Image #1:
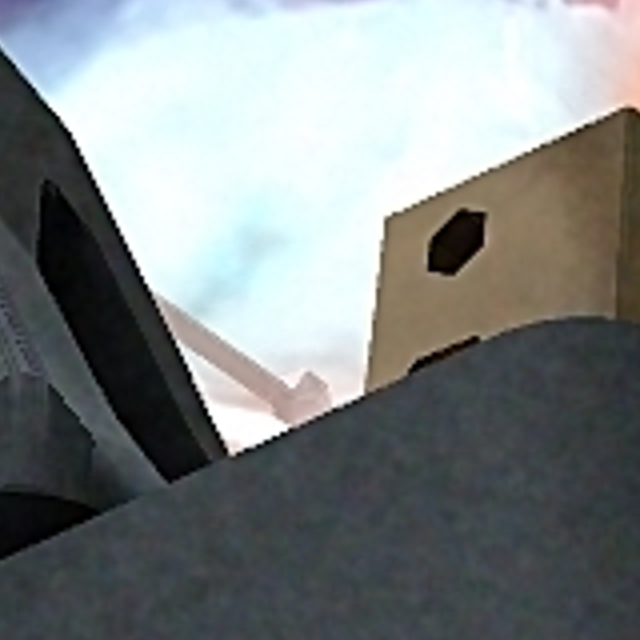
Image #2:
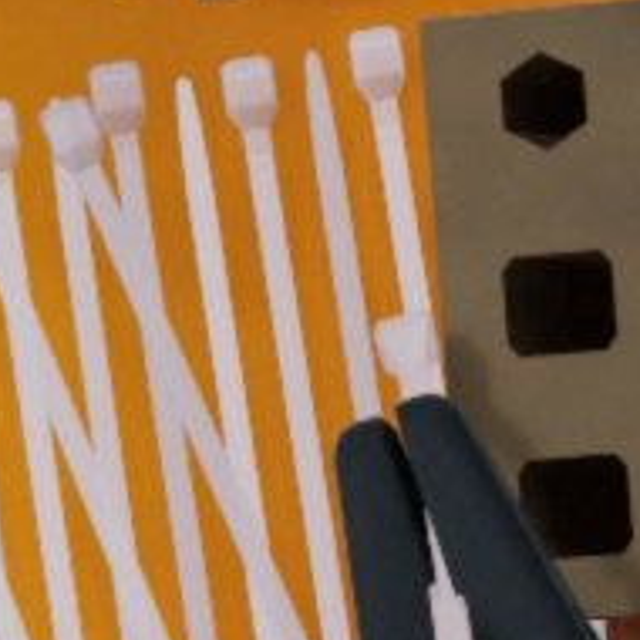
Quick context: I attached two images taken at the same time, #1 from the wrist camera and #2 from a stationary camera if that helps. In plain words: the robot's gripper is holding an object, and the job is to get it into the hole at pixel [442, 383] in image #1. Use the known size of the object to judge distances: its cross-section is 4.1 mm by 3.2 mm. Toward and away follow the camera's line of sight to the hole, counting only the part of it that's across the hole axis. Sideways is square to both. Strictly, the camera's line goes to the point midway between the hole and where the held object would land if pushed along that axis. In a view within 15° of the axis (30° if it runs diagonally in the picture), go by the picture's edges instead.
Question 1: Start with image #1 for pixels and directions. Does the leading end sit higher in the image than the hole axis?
no
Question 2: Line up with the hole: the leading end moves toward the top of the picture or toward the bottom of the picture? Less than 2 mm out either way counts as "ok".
up
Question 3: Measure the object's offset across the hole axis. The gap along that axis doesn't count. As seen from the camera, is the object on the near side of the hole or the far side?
far
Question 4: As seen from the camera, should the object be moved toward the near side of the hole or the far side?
near
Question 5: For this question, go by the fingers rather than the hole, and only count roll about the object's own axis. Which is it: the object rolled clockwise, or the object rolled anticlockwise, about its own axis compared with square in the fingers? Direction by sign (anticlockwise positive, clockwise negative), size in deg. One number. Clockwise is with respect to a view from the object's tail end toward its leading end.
-4
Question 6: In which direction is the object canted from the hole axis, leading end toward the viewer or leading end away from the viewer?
away
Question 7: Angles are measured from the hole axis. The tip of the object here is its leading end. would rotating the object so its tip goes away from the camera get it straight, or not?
no
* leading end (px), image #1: (310, 406)
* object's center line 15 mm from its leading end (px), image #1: (229, 350)
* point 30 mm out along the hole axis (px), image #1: (184, 193)
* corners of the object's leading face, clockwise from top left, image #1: (284, 398), (328, 381), (336, 415), (292, 432)
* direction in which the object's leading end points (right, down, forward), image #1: [0.48, 0.31, 0.82]
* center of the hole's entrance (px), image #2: (559, 303)
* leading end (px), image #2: (406, 334)
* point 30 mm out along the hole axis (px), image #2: (430, 297)
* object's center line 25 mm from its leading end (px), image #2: (419, 423)
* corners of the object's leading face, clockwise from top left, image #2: (371, 321), (427, 304), (440, 346), (384, 363)
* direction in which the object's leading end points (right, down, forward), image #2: [0.02, -0.24, 0.97]
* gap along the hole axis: 0.47 cm
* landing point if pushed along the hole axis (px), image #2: (426, 335)
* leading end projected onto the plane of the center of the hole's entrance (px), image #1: (348, 433)
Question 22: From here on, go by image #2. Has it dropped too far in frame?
Yes
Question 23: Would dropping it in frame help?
No
